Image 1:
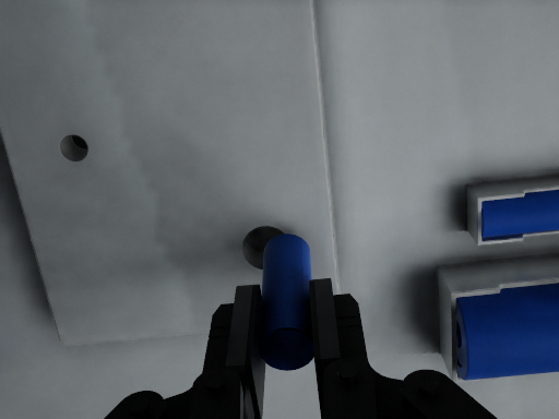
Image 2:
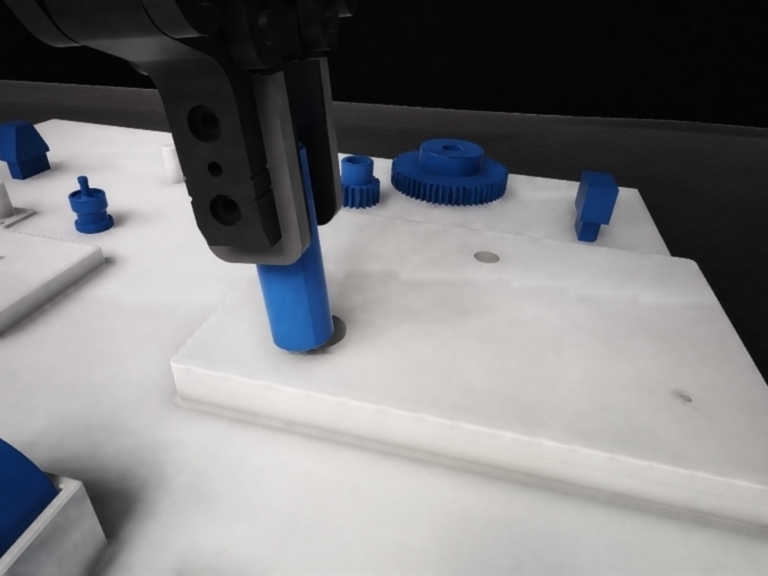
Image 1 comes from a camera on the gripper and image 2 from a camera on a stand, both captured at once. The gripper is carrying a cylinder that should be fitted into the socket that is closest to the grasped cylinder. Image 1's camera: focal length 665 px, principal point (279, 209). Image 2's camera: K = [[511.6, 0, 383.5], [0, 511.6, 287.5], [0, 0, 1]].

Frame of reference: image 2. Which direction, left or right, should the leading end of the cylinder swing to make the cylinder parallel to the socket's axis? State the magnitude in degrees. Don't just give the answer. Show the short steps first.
Leading end at (303, 334)
20 mm back along its center line: (290, 267)
If it were straight, that would be at (300, 269)
The difference has a component of 9.8 px left
At about 4.14 px/mm, that's 9.8 / 4.14 = 2.4 mm
Its back end leans asin(2.4 / 20) = 7° that way, so its leading end points right
Answer: 7° left
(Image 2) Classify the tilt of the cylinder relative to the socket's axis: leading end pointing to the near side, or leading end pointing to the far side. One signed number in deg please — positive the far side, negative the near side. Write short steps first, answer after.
If it were straight, the cylinder would be seen about 53° from end-on
It's seen about 57° from end-on
Its back end leans 57 - 53 = 4° to the far side, so its leading end points to the near side
Answer: -4
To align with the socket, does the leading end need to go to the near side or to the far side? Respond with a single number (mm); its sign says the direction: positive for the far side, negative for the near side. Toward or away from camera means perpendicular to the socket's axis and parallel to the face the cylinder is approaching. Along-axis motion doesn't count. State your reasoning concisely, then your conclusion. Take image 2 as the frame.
Image 2: leading end at (303, 334), socket at (316, 329)
Image 1: leading end at (287, 252), socket at (266, 248)
Let g be the gap along the axis, d the offset away from image 2's camera, and s the offset to the right in image 2
s ≈ -3.5 mm
In image 2 it looks -1.2 mm out along the axis: 0.8 g + 0.6 d + 0.01 s = -1.2
In image 1 it looks 7.3 mm across the axis (right is positive): -0.86 d - 0.51 s = 7.3
Solving: g = 3.4 mm, d = -6.4 mm
Answer: 6.4
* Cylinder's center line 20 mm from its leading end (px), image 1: (287, 287)
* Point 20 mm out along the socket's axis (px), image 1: (265, 275)
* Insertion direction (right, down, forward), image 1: [0.00, -0.38, 0.92]
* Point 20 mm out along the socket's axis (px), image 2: (314, 267)
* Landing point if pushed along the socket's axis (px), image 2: (304, 344)
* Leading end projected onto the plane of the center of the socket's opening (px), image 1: (286, 248)
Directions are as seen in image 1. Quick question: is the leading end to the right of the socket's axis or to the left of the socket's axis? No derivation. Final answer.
Right
